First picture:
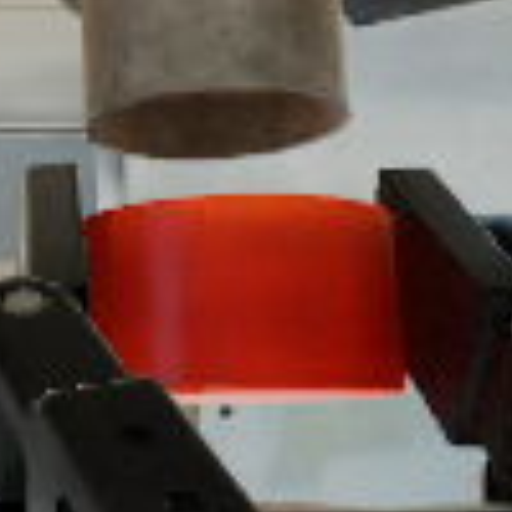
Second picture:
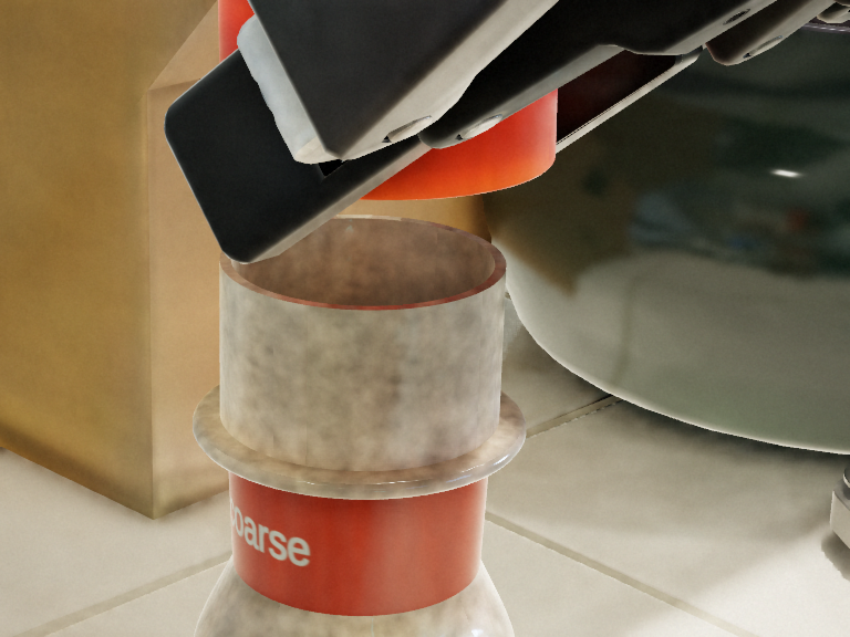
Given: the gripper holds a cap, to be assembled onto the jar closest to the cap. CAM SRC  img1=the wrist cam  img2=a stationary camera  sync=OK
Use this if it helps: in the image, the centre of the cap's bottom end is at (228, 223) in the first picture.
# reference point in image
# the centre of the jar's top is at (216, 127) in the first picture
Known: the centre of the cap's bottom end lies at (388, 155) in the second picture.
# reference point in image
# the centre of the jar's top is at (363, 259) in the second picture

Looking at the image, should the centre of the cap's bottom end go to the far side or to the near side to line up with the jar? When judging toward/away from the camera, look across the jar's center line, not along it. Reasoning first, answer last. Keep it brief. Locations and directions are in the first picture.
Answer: The first picture: leading end at (228, 223), jar at (216, 127)
The second picture: leading end at (388, 155), jar at (363, 259)
Let g be the gap along the axis, d the offset away from the first picture's camera, and s the offset to the right in the first picture
s ≈ 0.8 mm
In the first picture it looks 13.4 mm out along the axis: 0.96 g + 0.28 d = 13.4
In the second picture it looks 2.9 mm across the axis (right is positive): -0.88 d - 0.47 s = 2.9
Solving: g = 15.0 mm, d = -3.7 mm
Final answer: far side
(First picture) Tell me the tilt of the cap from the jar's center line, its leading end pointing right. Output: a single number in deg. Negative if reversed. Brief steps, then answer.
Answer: Leading end at (228, 223)
20 mm back along its center line: (236, 371)
If it were straight, that would be at (238, 371)
The difference has a component of 2.6 px left
At about 7.64 px/mm, that's 2.6 / 7.64 = 0.3 mm
Its rear end leans asin(0.3 / 20) = 1° that way, so its leading end points right
Final answer: 1
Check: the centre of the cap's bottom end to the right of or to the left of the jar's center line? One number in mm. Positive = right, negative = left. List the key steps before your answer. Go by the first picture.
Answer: Leading end at (228, 223), jar at (216, 127)
Gap along the axis ≈ 15.0 mm
Pushed straight on, it lands at (221, 119)
Its miss has a component of 5.6 px right
Scale that way ≈ 7.15 px/mm
Offset = 5.6 / 7.15 = 0.8 mm
Final answer: 0.8
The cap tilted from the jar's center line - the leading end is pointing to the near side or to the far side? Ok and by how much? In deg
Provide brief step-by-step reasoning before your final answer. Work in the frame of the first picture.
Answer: If it were straight, the cap would be seen about 78° from end-on
It's seen about 80° from end-on
Its rear end leans 80 - 78 = 2° to the far side, so its leading end points to the near side
Final answer: 2° to the near side
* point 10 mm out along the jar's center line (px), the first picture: (220, 194)
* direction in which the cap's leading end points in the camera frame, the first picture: [-0.01, -0.97, 0.24]
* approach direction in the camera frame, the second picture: [-0.03, 0.93, 0.36]
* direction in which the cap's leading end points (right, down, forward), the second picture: [-0.01, 0.94, 0.33]
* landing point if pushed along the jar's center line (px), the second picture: (385, 266)
